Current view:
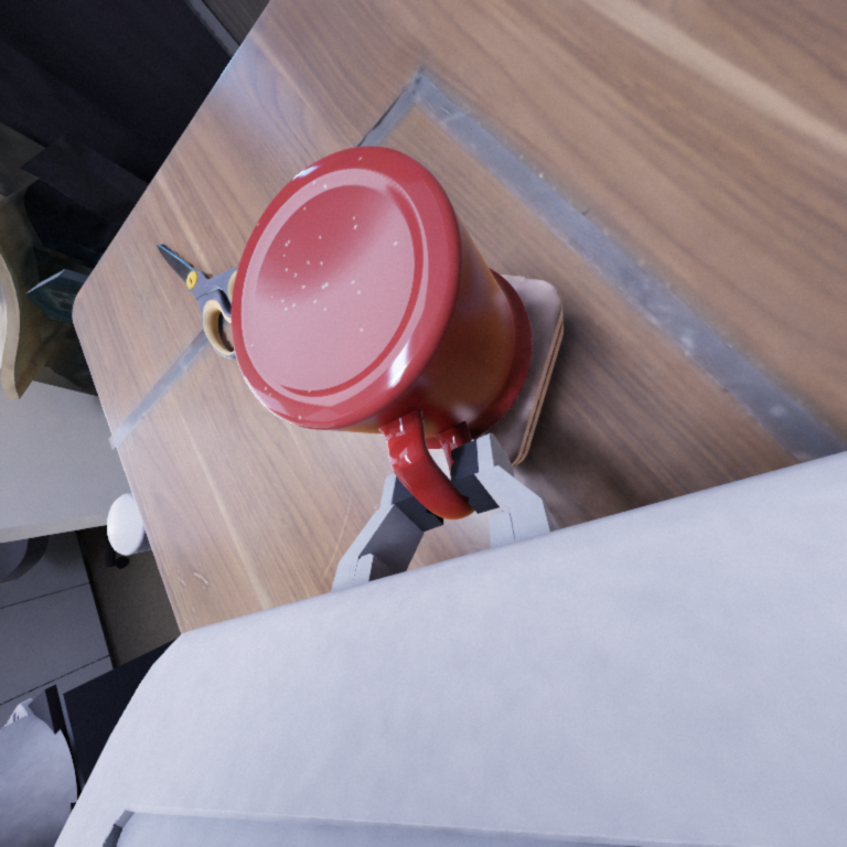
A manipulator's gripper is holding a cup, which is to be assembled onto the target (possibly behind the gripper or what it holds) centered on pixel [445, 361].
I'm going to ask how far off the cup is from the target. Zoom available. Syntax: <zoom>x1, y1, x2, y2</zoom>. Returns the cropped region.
<zoom>270, 260, 610, 600</zoom>
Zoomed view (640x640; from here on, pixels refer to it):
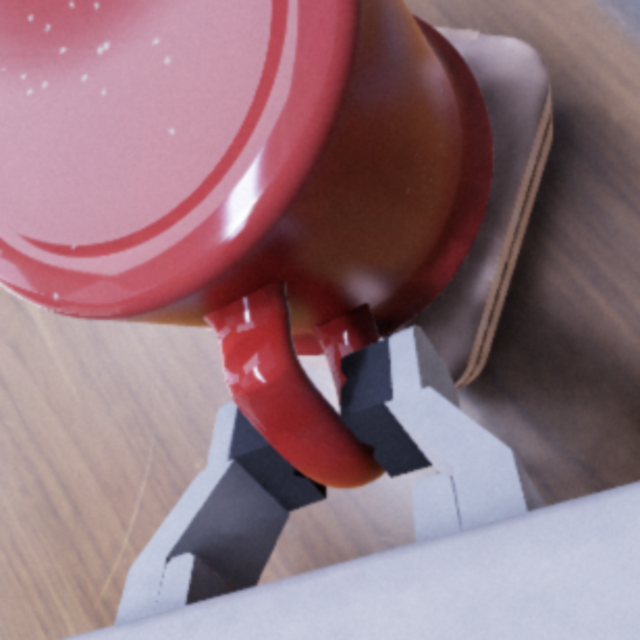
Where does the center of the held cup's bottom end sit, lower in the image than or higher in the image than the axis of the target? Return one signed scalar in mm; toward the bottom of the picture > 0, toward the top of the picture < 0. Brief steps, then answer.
Leading end at x=309, y=177, target at x=330, y=190
Gap along the axis ≈ 15.3 mm
Pushed straight on, it lands at x=329, y=190
Its miss has a component of 0.3 px toward the bottom of the picture
Scale that way ≈ 3.47 px/mm
Offset = 0.3 / 3.47 = 0.1 mm
So: 0.1
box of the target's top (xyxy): [164, 22, 535, 388]
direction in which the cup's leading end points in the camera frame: [0.43, 0.06, 0.90]
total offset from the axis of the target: 0.3 mm
